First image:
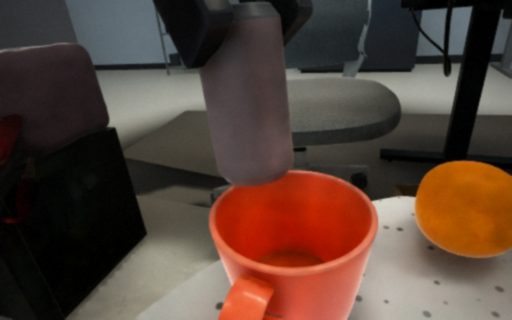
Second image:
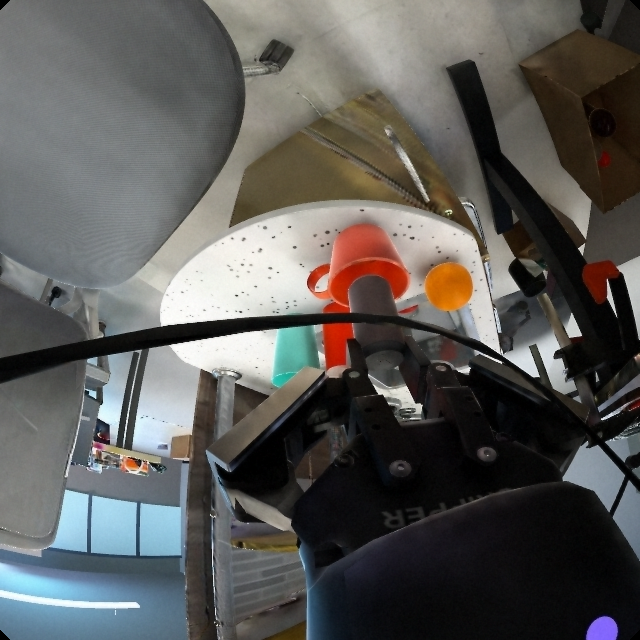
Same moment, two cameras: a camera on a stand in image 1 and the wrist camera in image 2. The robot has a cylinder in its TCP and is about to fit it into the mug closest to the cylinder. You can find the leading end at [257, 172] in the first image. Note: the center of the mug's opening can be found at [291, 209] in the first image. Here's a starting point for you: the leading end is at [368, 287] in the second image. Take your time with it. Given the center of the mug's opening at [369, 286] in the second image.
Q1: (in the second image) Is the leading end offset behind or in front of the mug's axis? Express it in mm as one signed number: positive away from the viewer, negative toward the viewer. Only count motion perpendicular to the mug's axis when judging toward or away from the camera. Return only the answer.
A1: -14.1

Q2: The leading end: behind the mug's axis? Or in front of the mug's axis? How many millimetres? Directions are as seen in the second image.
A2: In front, 14.1 mm

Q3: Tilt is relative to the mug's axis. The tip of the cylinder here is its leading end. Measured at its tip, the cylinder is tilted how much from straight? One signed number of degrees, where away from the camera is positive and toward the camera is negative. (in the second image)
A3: +5°

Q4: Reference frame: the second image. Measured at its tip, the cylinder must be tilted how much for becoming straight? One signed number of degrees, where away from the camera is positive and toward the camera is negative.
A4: -5°
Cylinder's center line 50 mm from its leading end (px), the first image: [235, 24]
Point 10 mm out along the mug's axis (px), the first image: [290, 185]
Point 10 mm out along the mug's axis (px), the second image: [371, 298]
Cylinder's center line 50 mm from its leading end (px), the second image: [381, 354]
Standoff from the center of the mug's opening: 11.2 mm
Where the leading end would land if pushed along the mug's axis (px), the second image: [366, 273]
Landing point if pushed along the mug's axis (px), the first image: [259, 198]

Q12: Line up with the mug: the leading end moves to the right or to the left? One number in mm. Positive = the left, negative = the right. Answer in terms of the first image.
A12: -11.3
